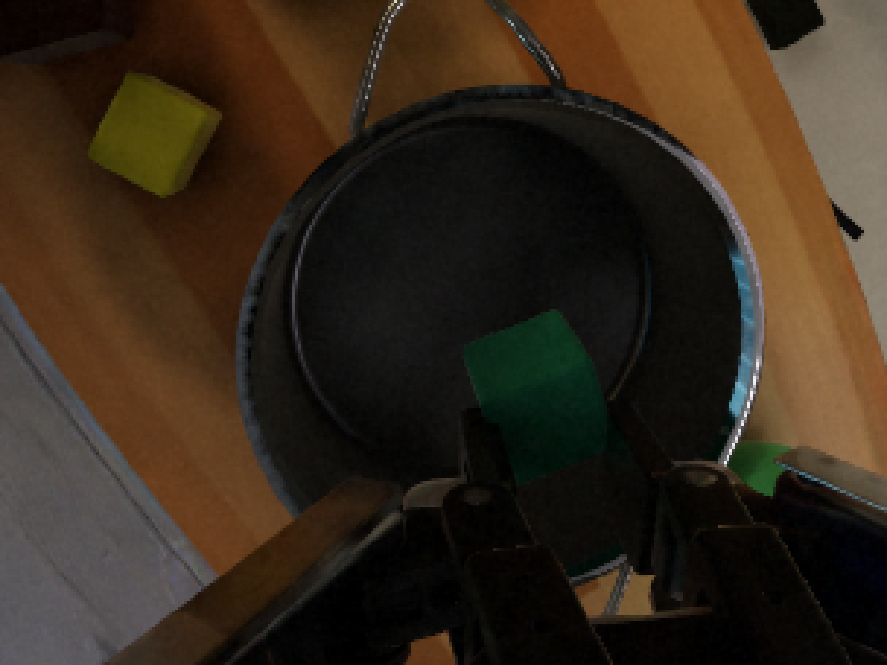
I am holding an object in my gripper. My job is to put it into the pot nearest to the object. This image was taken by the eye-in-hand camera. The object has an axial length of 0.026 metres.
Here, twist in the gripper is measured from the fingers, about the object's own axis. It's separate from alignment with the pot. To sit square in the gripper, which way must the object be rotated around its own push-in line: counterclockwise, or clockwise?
It must be rotated clockwise, by 19 degrees.
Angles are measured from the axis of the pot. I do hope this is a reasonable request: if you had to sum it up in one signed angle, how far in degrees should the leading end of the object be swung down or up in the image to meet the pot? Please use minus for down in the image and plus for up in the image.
-8°
